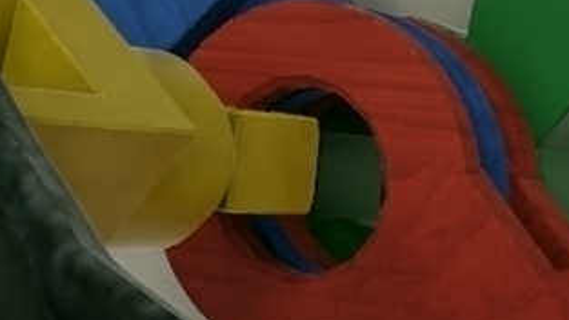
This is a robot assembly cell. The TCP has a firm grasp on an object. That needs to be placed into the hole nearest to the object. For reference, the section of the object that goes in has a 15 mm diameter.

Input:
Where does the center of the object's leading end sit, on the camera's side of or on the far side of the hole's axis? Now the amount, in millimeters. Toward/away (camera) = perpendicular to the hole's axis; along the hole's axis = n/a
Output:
Far side, 1.8 mm
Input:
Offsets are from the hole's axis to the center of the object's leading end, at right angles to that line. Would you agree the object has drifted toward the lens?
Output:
No
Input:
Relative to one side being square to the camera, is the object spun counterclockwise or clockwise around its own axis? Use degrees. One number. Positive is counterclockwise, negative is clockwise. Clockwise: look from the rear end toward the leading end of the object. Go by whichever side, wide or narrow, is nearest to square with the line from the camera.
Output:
-5
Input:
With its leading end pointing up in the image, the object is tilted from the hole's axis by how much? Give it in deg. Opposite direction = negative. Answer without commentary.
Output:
1
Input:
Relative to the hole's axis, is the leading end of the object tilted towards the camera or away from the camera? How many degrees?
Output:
0 degrees
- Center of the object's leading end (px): [263, 156]
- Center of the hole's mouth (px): [295, 178]
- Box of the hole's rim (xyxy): [214, 80, 382, 277]
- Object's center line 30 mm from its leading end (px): [69, 144]
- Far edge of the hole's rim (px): [214, 171]
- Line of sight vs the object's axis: 33 degrees
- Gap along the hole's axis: 3.1 mm
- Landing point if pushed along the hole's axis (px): [280, 157]
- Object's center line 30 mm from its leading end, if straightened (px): [70, 140]
